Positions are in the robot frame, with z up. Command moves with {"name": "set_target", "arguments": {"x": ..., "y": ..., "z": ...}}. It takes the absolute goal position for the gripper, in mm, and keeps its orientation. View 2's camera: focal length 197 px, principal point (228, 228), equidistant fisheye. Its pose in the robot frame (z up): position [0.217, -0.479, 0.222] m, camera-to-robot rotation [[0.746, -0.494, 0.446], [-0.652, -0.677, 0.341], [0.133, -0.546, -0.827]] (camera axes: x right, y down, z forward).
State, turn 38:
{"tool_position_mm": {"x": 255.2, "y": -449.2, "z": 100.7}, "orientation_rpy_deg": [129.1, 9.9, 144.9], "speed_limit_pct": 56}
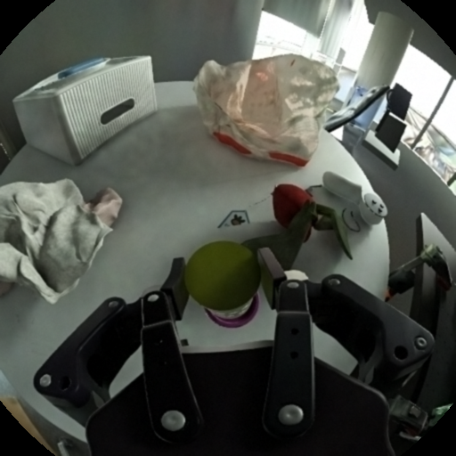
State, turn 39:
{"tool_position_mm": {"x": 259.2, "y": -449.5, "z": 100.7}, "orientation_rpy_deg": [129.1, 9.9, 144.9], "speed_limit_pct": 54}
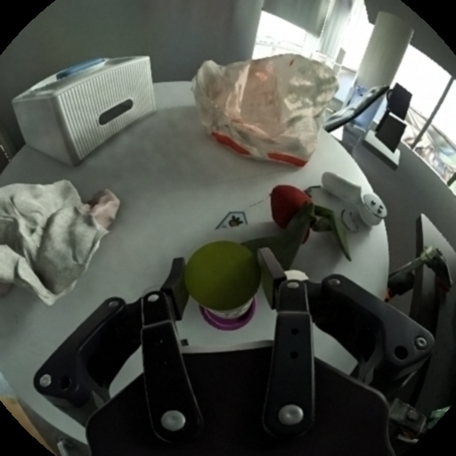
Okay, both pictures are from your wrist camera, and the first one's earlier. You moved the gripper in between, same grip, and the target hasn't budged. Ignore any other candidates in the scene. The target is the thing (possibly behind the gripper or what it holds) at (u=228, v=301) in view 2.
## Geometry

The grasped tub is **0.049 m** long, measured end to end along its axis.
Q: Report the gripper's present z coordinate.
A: 100.7
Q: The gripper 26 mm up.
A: {"name": "set_target", "arguments": {"x": 259.2, "y": -449.5, "z": 126.7}}
